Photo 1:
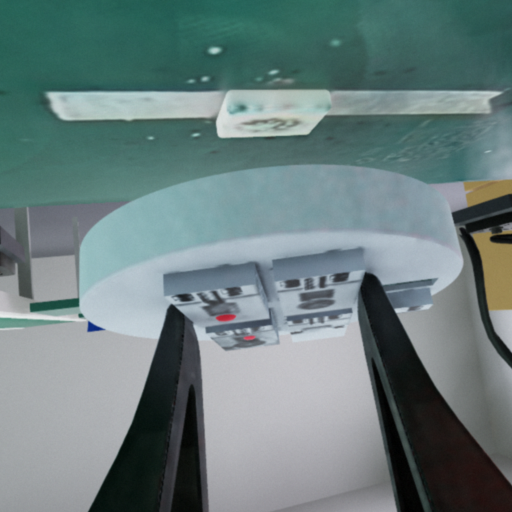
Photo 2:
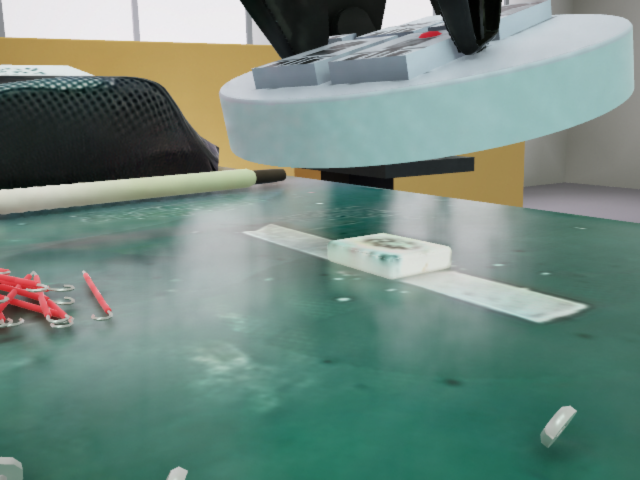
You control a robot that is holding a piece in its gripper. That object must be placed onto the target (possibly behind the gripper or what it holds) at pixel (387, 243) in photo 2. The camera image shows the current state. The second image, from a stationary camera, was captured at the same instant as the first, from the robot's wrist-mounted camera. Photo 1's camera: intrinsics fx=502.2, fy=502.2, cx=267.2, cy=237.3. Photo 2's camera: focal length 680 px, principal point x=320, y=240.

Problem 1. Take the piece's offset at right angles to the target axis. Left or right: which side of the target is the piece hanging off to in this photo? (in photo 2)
right

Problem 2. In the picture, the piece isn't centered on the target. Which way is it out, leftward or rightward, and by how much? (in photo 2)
Rightward, 8.6 mm

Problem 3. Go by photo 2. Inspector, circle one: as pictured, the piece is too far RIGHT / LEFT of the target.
Right

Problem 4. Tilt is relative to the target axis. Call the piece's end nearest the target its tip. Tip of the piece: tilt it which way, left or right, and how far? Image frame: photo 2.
7.4° to the left

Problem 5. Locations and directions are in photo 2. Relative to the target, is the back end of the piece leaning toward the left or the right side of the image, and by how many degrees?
Toward the left side, 7.4 degrees

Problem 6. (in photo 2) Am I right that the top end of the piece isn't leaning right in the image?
Yes

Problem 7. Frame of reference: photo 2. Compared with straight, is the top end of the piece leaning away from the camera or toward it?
Toward

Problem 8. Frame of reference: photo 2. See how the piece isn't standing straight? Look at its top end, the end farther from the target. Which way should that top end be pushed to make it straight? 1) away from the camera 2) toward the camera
1

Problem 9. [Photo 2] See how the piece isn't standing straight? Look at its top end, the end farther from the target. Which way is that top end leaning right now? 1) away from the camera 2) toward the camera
2

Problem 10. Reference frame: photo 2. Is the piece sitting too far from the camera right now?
Yes

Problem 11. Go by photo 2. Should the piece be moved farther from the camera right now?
No

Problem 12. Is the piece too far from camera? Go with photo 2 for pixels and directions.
Yes
